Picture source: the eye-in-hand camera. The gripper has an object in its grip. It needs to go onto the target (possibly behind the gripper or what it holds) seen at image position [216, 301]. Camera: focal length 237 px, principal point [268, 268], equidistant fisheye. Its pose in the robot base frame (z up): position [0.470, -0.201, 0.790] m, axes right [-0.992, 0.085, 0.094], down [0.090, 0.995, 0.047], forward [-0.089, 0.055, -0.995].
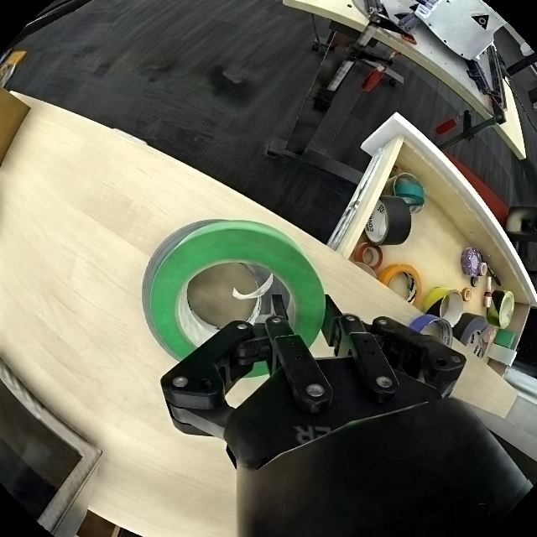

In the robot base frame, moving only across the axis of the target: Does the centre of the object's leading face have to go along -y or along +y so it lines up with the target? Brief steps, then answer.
Move right ≈ -18.6 mm, along [-1.00, 0.09, 0.00]
Move down in the image ≈ 6.4 mm, along [0.09, 1.00, 0.00]
y: -18.6 × 0.09 + 6.4 × 1.0 = 4.7 mm
=> +y
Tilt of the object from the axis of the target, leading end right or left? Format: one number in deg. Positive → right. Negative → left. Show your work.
Leading end at [236, 299]
20 mm back along its center line: [234, 314]
If it were straight, that would be at [235, 304]
The difference has a component of 1.4 px left
At about 1.52 px/mm, that's 1.4 / 1.52 = 0.9 mm
Its tail end leans asin(0.9 / 20) = 3° that way, so its leading end points right
=> +3
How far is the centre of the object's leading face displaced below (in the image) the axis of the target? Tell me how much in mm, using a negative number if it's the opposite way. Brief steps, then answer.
Leading end at [236, 299], target at [216, 301]
Gap along the axis ≈ 26.1 mm
Pushed straight on, it lands at [238, 293]
Its miss has a component of 7.5 px up in the image
Scale that way ≈ 1.17 px/mm
Offset = 7.5 / 1.17 = 6.4 mm
=> -6.4
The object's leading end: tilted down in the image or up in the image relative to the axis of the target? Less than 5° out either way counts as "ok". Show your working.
Leading end at [236, 299]
20 mm back along its center line: [234, 314]
If it were straight, that would be at [235, 304]
The difference has a component of 9.7 px down in the image
At about 1.49 px/mm, that's 9.7 / 1.49 = 6.5 mm
Its tail end leans asin(6.5 / 20) = 19° that way, so its leading end points up in the image
=> up
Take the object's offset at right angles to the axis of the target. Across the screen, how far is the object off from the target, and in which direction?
18.6 mm to the right
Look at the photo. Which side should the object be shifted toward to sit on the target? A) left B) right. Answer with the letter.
A
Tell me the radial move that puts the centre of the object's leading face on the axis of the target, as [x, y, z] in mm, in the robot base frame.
[19.1, 4.8, 0.0]
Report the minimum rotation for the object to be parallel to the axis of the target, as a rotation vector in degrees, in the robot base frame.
[19, -4, 0]
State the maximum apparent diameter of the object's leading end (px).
155
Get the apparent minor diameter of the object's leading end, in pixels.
137
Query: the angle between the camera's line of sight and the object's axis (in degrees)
30
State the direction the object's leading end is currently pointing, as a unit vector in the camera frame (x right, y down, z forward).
[-0.04, -0.37, 0.93]
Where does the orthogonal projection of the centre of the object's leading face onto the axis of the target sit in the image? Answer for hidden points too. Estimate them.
[212, 307]
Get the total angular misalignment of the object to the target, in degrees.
19
